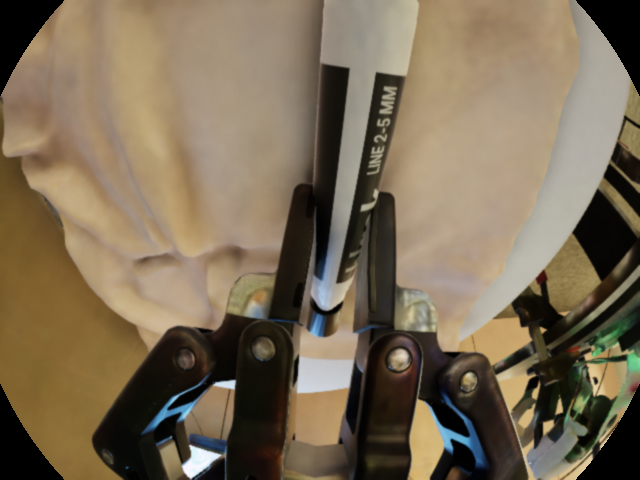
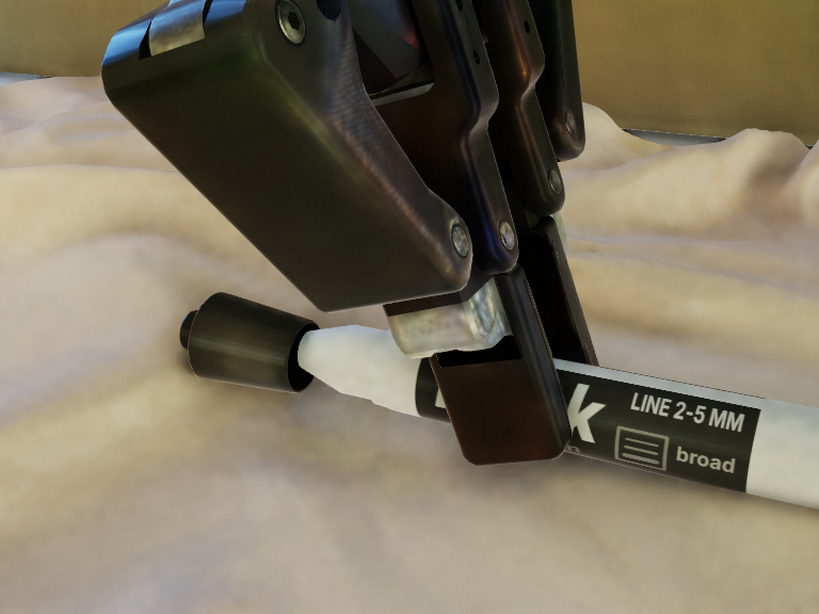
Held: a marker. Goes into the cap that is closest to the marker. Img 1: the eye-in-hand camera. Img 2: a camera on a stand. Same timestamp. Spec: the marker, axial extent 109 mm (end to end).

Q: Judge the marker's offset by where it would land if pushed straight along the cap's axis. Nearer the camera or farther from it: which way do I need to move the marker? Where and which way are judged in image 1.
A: Farther from it.
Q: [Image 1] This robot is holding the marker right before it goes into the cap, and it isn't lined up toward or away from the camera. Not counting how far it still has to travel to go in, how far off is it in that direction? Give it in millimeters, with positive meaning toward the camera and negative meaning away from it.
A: +1.8 mm
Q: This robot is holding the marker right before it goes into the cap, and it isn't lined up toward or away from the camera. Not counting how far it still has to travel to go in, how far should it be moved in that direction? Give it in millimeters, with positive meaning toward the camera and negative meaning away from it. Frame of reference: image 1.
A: -1.8 mm
